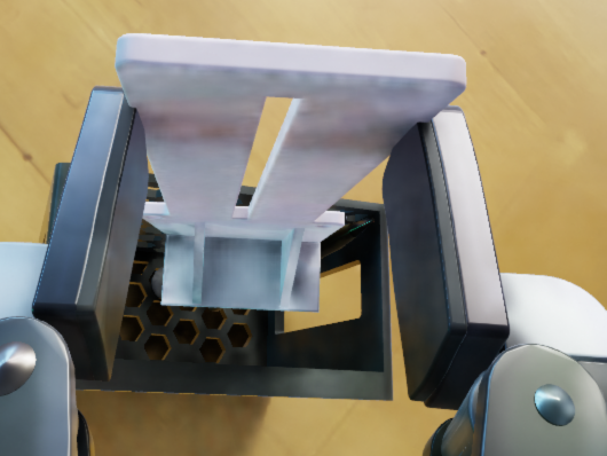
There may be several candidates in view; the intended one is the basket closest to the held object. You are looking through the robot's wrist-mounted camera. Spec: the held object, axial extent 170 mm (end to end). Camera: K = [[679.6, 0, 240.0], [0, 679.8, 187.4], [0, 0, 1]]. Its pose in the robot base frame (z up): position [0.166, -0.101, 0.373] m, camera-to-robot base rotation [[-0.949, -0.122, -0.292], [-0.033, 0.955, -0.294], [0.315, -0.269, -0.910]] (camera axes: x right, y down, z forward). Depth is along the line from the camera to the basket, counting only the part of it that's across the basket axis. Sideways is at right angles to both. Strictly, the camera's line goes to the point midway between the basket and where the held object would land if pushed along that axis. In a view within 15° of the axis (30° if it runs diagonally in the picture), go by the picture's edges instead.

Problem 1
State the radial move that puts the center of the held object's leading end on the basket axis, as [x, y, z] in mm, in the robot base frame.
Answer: [-0.1, 0.9, 0.0]
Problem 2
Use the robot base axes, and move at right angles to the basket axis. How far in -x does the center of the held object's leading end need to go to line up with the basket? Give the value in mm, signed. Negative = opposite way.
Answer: 0.1
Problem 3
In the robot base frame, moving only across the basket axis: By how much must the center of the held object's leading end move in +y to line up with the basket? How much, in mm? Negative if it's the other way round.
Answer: 0.9
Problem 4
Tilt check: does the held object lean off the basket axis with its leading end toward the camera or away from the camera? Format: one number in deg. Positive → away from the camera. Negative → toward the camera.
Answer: 15.7
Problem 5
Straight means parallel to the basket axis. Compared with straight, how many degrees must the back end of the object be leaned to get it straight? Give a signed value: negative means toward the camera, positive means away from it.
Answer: +15.7°
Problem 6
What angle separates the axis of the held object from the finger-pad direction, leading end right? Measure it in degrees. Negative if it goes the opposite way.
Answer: -1.2
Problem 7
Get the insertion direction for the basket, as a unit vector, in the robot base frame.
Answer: [0.00, 0.00, -1.00]
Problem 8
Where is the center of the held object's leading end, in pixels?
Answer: (241, 268)
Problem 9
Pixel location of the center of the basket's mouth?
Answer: (233, 275)
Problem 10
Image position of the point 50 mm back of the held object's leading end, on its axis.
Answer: (251, 253)
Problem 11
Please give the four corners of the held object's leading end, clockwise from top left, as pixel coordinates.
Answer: (167, 224), (319, 232), (317, 312), (161, 305)
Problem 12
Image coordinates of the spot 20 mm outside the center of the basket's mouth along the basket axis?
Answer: (250, 266)
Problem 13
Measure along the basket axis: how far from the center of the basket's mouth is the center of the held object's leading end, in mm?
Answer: 10.5 mm
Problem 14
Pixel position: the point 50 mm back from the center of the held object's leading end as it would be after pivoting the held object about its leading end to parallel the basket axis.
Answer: (296, 240)
